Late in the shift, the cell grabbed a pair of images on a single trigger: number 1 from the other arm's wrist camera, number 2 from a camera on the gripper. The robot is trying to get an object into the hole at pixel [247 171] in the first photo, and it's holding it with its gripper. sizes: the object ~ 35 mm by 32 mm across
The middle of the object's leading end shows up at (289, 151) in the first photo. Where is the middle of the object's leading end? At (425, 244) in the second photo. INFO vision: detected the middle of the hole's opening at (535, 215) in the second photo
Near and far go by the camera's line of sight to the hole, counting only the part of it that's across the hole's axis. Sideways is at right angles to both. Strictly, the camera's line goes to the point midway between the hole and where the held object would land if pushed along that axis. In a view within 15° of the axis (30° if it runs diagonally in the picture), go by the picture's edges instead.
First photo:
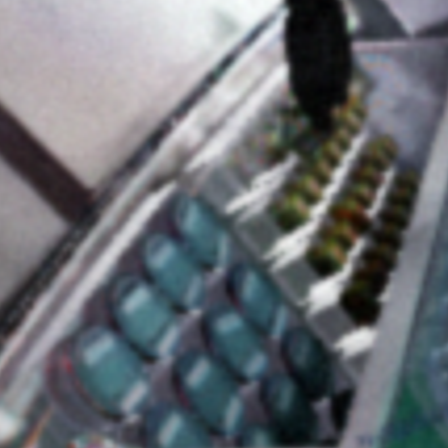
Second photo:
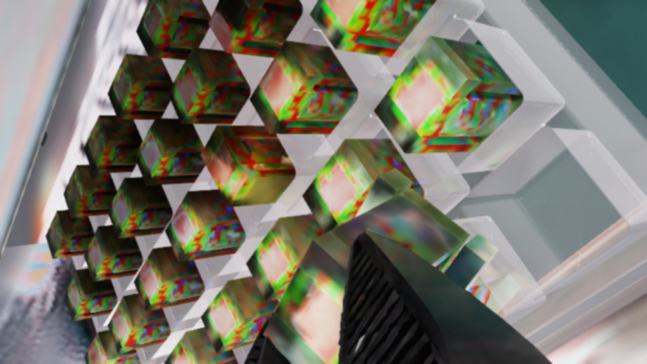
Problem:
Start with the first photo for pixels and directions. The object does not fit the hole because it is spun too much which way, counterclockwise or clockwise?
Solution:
counterclockwise
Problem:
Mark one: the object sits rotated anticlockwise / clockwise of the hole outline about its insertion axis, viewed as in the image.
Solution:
anticlockwise
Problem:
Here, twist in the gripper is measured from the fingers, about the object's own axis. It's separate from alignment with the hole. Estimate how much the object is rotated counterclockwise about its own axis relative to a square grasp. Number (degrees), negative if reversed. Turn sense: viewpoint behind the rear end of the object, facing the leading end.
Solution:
+14
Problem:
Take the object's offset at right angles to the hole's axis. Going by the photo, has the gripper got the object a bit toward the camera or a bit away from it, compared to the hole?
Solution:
A bit away from the camera, 18.0 mm.
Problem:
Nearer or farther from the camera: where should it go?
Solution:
nearer
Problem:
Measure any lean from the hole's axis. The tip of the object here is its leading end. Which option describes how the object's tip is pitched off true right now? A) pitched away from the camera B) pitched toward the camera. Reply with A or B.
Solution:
A
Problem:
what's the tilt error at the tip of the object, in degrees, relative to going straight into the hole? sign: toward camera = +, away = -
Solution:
-3°
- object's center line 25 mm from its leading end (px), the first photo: (310, 131)
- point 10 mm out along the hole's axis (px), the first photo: (257, 165)
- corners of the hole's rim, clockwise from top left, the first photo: (237, 144), (269, 182), (257, 199), (224, 160)
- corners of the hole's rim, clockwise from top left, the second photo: (455, 201), (544, 119), (635, 232), (526, 306)
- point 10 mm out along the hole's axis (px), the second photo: (518, 218)
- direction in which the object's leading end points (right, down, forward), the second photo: [0.58, -0.24, 0.77]
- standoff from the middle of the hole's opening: 31.8 mm
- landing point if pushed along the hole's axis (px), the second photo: (485, 232)
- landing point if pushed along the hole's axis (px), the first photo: (257, 169)
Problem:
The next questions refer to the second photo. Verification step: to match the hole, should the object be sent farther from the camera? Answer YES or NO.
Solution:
NO
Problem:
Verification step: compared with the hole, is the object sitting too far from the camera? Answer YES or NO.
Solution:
YES
